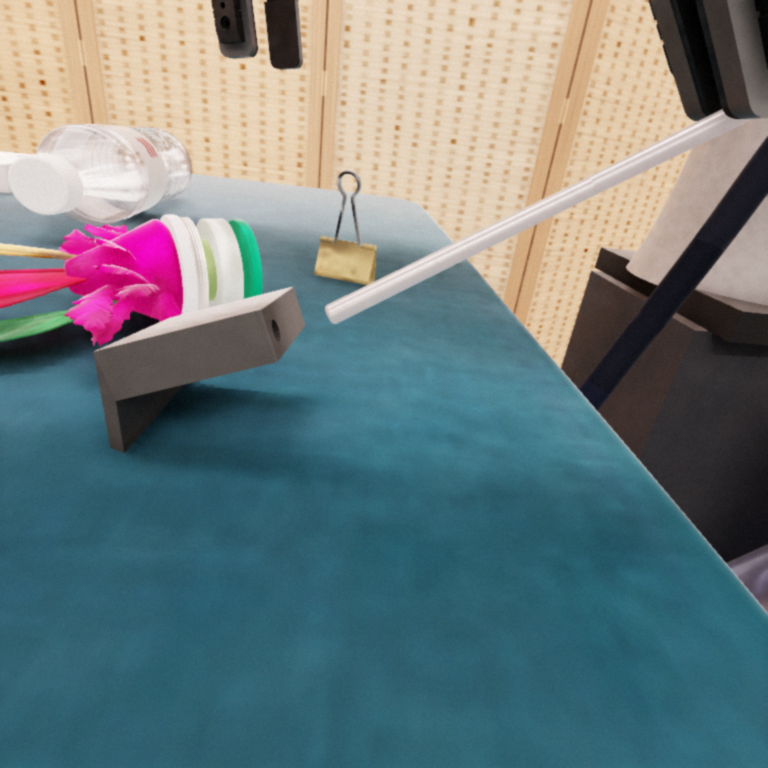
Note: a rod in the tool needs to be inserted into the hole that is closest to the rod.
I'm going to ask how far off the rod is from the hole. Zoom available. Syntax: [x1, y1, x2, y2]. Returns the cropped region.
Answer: [200, 140, 490, 430]
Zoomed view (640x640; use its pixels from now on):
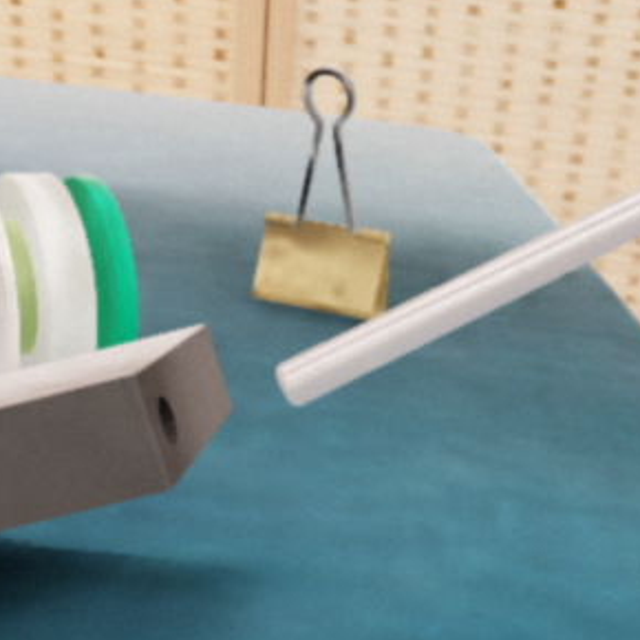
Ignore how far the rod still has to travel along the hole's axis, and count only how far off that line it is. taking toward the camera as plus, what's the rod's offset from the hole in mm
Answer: +7.0 mm
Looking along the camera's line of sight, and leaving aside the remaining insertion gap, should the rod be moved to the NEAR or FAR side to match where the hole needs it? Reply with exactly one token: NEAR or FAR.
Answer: FAR
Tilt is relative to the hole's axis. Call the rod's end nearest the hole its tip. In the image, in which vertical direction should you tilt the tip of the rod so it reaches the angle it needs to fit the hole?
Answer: Up
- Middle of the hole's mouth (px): (168, 421)
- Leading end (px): (283, 388)
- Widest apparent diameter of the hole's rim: 52 px
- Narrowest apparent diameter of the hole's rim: 14 px
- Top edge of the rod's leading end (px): (273, 367)
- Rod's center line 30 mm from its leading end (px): (568, 247)
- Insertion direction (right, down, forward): [-0.97, 0.23, 0.08]
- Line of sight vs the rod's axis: 81.9°
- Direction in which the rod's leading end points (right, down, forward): [-0.90, 0.42, 0.10]
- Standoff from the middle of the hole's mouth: 0.0137 m
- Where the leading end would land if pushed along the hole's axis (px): (148, 421)
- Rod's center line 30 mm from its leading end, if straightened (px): (589, 312)
